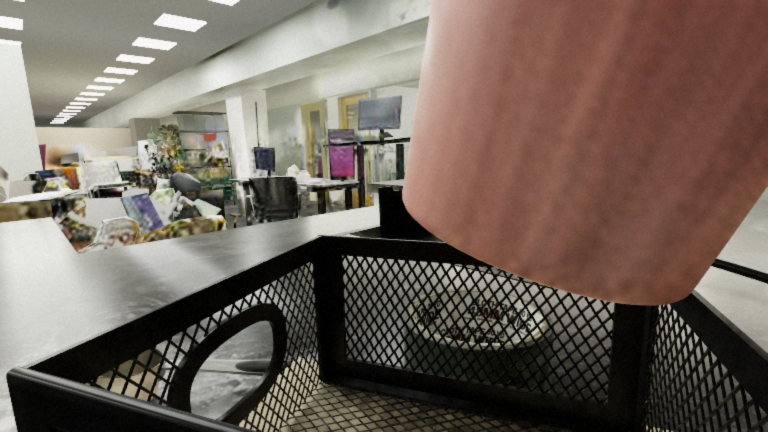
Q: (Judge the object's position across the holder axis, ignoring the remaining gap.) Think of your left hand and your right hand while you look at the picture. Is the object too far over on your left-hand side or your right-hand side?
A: It's too far over on the right-hand side.
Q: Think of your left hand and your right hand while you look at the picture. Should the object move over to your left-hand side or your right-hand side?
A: It should move over to the left-hand side.
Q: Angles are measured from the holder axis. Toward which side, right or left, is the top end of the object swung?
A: right
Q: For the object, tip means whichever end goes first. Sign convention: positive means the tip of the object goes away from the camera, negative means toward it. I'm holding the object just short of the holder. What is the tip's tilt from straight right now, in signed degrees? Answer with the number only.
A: 3
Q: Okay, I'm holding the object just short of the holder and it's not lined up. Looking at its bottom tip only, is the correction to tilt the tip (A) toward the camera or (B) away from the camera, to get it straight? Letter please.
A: A
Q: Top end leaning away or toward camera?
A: toward
